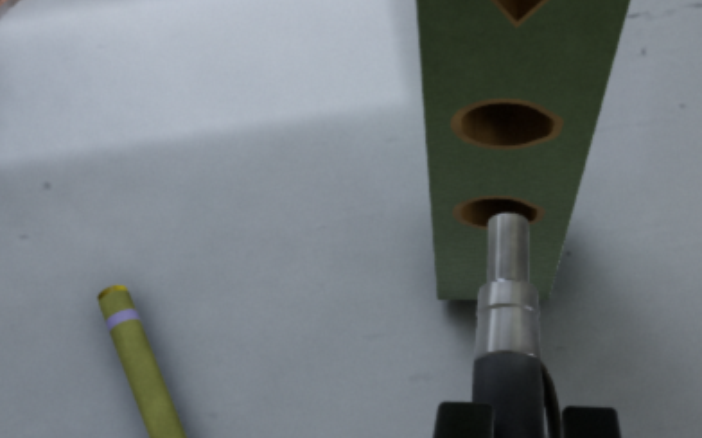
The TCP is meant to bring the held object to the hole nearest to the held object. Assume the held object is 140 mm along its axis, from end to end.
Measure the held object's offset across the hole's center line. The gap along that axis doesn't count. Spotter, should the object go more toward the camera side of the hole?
No
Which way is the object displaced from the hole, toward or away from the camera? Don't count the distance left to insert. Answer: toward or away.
toward
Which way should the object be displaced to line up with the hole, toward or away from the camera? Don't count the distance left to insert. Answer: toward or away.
away
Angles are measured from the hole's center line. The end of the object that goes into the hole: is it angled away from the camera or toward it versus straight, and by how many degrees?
Away from the camera, 3.1°
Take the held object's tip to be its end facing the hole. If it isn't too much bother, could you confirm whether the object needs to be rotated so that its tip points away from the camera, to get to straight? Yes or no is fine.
No
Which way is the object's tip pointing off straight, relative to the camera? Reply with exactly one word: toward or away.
away
